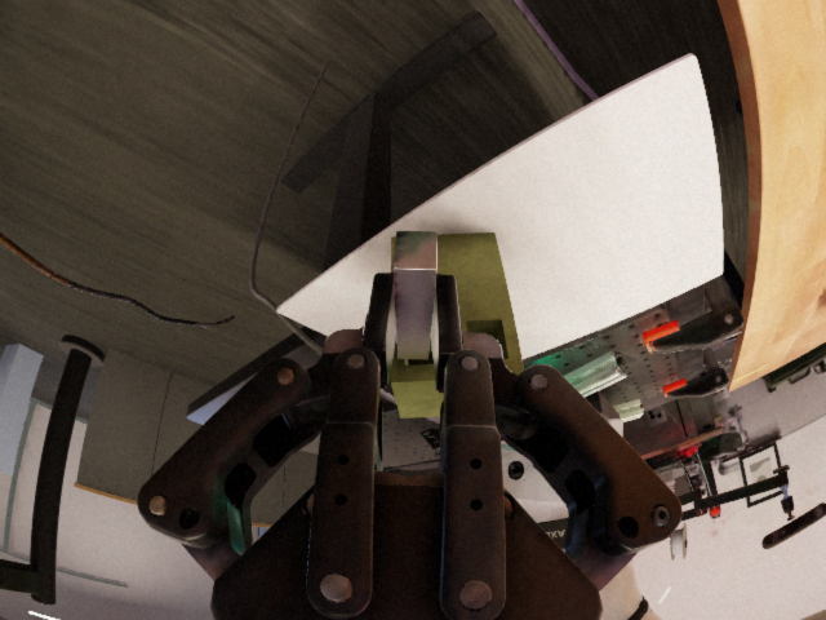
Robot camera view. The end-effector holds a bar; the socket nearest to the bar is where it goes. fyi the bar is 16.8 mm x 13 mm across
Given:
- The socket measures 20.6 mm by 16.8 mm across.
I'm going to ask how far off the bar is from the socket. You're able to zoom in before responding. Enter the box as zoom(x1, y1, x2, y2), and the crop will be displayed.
zoom(320, 230, 510, 420)
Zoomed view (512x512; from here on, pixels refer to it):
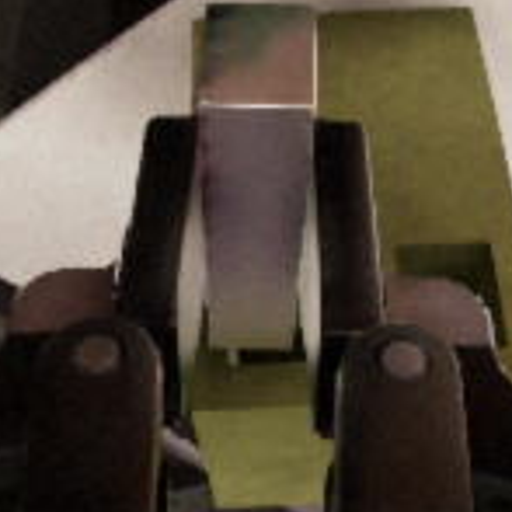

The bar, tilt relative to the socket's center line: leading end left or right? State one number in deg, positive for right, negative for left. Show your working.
Leading end at [252, 304]
50 mm back along its center line: [256, 99]
If it were straight, that would be at [232, 104]
The difference has a component of 24.4 px right
At about 8.41 px/mm, that's 24.4 / 8.41 = 2.9 mm
Its rear end leans asin(2.9 / 50) = 3° that way, so its leading end points left
=> -3

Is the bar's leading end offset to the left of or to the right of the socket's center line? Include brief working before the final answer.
Leading end at [252, 304], socket at [278, 305]
Gap along the axis ≈ 3.5 mm
Pushed straight in, it lands at [253, 314]
Its miss has a component of 25.3 px left
Scale that way ≈ 6.08 px/mm
Offset = 25.3 / 6.08 = 4.2 mm
=> left

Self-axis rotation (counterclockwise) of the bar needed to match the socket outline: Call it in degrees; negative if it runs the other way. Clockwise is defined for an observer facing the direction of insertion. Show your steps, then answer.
Across its leading end, its midline runs from [212, 302] to [292, 305]
Matched to the socket, that would run from [212, 305] to [292, 303]
So it's rolled about 4° clockwise
=> 4

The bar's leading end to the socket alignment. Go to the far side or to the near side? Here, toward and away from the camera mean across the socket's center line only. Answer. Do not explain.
far side

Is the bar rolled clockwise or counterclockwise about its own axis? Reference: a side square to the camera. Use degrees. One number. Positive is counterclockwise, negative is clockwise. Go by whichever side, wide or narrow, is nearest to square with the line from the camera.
-1
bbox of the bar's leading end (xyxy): [209, 259, 293, 351]
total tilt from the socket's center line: 3°
